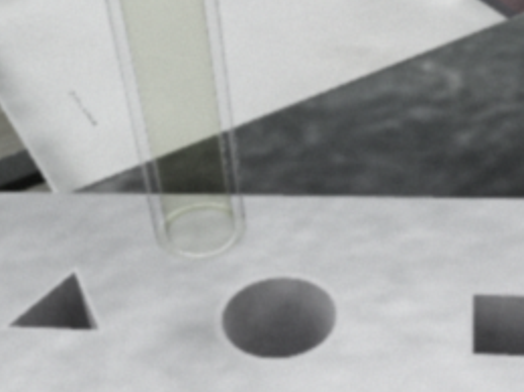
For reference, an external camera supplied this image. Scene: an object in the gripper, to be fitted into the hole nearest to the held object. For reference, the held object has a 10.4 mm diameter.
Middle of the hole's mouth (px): [278, 316]
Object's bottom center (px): [201, 232]
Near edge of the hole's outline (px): [285, 357]
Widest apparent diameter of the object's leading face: 90 px
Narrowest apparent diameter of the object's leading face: 58 px
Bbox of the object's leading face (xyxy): [156, 203, 246, 262]
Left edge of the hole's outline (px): [221, 324]
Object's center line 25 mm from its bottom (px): [167, 30]
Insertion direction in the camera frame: [0.10, 0.64, 0.76]
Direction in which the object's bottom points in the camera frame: [0.11, 0.64, 0.76]
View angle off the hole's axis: 46 deg
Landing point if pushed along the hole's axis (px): [211, 294]
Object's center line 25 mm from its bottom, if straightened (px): [167, 29]
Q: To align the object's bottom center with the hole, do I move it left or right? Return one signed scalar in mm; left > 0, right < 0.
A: -8
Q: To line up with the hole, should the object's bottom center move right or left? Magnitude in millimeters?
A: Right, 8 mm
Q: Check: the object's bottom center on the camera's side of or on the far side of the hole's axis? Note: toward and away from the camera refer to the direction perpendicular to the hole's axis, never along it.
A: Far side
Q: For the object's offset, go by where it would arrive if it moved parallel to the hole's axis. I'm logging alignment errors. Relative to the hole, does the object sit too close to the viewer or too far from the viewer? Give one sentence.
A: It sits too far from the viewer.
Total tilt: 0 deg
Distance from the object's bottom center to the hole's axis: 9 mm
